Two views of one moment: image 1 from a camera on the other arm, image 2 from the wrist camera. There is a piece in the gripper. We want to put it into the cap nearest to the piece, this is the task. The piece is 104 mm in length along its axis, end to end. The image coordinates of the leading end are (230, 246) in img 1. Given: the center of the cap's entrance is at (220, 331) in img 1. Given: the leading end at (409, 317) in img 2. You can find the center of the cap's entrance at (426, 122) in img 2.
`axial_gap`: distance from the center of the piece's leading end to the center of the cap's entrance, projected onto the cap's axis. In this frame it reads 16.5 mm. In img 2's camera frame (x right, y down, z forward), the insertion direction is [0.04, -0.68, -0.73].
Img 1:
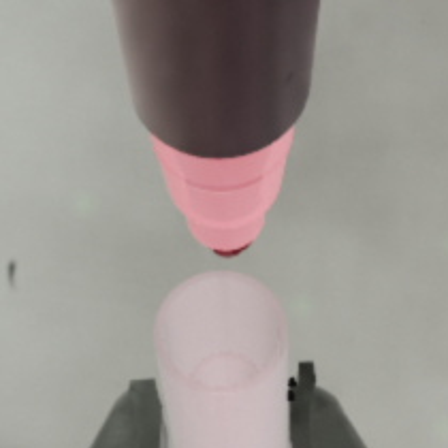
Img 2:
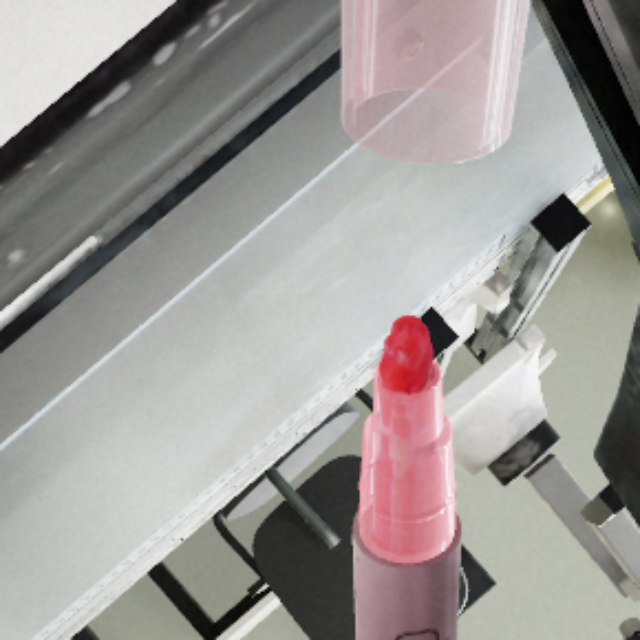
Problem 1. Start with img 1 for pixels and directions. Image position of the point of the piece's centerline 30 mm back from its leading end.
(222, 47)

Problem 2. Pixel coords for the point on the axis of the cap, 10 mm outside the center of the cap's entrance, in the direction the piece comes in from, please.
(216, 287)

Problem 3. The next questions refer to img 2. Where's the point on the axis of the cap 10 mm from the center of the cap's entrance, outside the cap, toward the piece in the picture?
(416, 240)

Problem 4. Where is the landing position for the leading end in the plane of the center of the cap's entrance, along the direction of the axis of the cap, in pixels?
(424, 132)

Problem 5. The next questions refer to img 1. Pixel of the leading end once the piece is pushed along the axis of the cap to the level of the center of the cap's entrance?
(235, 324)

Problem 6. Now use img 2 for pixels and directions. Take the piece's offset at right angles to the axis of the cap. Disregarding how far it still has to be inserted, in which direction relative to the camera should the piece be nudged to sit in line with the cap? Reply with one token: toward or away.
away

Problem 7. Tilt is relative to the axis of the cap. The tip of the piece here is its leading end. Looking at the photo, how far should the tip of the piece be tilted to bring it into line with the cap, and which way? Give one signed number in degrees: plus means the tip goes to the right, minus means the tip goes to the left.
3.3°

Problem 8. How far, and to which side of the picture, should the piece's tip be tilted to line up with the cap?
3.3° to the right

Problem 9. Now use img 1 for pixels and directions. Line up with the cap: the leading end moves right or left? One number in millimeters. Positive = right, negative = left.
-1.4
